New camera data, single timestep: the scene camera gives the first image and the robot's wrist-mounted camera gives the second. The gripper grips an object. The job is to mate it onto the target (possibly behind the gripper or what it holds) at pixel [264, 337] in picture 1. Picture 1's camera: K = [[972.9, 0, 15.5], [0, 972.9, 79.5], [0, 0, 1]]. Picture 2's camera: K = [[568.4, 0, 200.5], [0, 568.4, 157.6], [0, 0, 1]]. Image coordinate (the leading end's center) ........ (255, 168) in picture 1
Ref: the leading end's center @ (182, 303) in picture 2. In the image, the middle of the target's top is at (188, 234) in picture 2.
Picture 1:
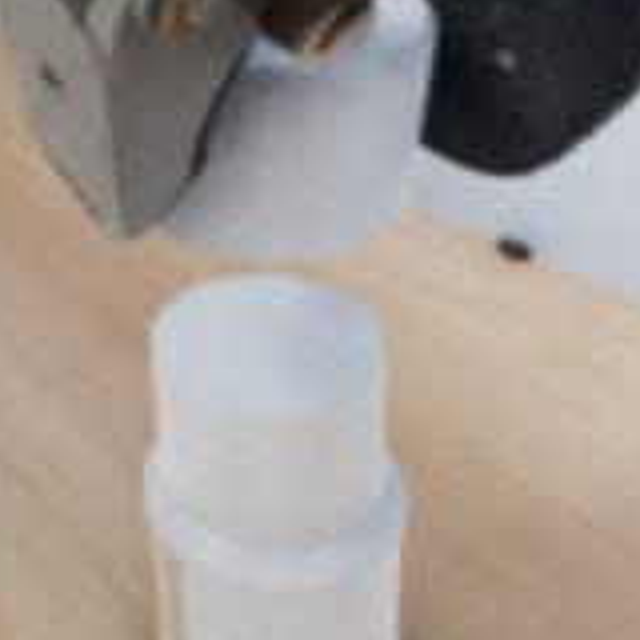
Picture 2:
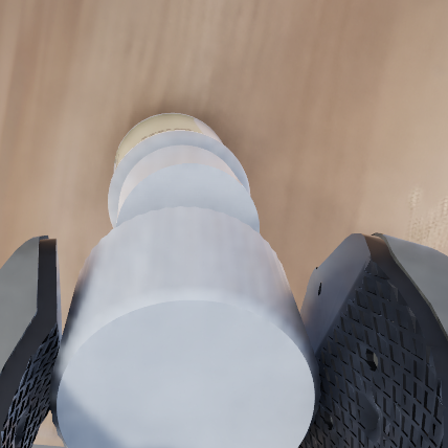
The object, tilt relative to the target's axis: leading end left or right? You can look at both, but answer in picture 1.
Left

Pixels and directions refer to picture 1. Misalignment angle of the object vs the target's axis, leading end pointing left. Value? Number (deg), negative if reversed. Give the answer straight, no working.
5.4

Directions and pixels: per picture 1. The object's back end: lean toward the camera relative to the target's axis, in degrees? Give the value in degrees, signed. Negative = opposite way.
7.6

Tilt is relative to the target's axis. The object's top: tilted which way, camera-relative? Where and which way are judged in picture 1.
Toward the camera.

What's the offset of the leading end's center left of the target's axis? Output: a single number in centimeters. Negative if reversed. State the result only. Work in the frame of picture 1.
0.03

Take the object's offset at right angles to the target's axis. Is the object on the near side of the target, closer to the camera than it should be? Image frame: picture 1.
Yes

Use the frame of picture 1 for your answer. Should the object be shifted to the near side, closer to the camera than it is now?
No
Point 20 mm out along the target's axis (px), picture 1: (259, 213)
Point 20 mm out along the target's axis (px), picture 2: (197, 269)
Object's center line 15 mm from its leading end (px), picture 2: (185, 362)
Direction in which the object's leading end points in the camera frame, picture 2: [-0.06, -0.35, 0.94]
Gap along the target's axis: 2.90 cm
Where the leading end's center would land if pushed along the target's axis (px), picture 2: (172, 244)
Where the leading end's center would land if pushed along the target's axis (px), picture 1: (262, 356)

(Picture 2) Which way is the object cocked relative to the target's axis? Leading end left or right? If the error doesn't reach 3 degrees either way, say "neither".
Right

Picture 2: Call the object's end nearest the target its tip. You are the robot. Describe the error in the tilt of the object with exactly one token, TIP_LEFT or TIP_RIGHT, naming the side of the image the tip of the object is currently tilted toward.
TIP_RIGHT
